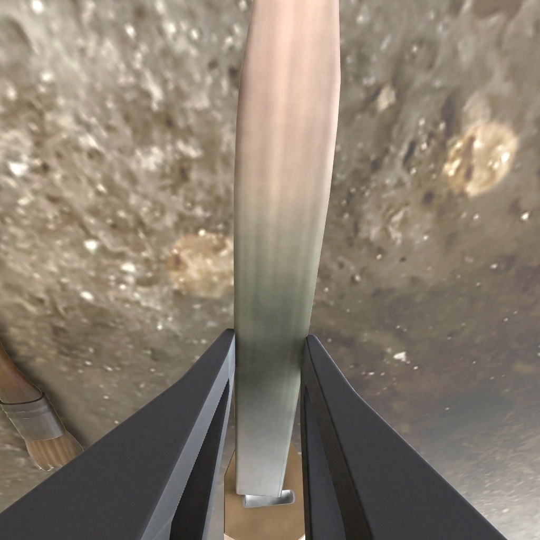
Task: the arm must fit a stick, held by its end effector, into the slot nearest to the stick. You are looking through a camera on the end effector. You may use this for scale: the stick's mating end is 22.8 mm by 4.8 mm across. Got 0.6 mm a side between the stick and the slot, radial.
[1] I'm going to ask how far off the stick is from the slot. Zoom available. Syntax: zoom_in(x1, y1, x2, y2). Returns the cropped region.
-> zoom_in(170, 370, 320, 520)
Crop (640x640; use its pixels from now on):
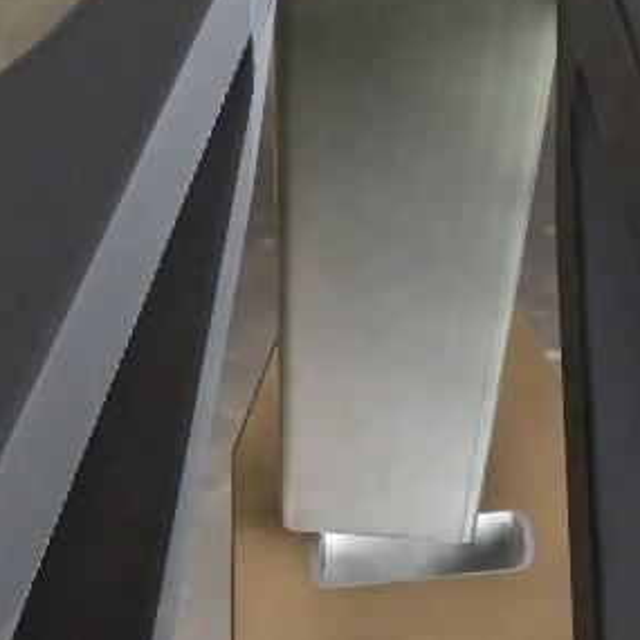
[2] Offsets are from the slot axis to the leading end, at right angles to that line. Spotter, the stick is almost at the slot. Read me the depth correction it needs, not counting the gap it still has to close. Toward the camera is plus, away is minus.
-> +1.8 mm
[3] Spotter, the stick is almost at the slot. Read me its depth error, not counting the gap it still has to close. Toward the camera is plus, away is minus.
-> -1.8 mm
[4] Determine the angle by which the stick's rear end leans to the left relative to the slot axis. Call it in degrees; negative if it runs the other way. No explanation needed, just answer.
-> -1
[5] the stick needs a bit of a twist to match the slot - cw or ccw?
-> ccw
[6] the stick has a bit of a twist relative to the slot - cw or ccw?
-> cw
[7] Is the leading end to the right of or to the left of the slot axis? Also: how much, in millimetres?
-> left, 5.4 mm
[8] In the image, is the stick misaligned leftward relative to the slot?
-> Yes
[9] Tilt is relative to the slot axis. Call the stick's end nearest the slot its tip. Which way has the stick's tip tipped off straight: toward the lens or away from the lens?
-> Away from the lens, by 4°.
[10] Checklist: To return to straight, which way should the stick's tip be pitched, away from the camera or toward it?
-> The tip should be pitched 4° toward the camera.
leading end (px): (377, 521)
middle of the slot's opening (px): (422, 547)
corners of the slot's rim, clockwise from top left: (317, 528), (520, 510), (528, 567), (319, 586)
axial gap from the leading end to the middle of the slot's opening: 1.3 mm
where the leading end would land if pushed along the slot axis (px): (377, 526)
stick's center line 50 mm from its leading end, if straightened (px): (391, 270)
